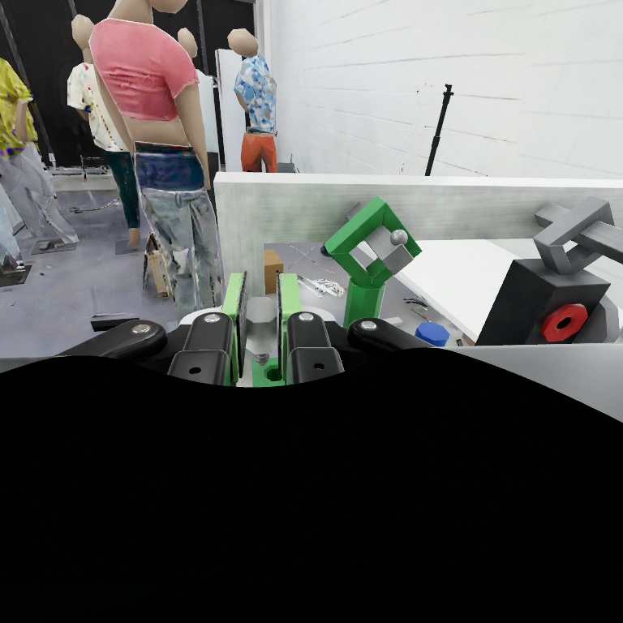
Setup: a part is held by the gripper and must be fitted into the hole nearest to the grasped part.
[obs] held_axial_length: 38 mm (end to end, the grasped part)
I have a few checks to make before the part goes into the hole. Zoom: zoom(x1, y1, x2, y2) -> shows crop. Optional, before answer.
zoom(210, 300, 330, 420)
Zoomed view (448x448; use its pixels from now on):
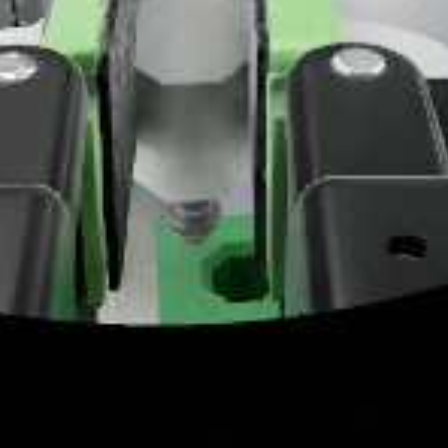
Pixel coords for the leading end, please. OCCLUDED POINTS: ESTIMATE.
(194, 234)
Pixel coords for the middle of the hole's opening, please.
(244, 271)
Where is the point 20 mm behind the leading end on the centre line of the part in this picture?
(192, 137)
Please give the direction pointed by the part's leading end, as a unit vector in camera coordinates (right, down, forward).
[-0.09, 0.71, 0.69]
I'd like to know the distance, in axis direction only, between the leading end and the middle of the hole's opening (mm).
8 mm
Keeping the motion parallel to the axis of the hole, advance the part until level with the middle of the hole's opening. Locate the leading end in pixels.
(197, 279)
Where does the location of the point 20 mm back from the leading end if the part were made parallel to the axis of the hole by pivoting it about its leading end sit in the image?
(189, 118)
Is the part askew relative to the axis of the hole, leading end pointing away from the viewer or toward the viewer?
away
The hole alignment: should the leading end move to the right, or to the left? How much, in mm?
right, 7 mm
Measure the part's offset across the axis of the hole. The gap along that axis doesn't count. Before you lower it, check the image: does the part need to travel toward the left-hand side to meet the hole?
No
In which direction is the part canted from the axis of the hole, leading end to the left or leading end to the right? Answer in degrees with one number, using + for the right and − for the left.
-1.0
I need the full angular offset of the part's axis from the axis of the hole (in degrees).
10.1°
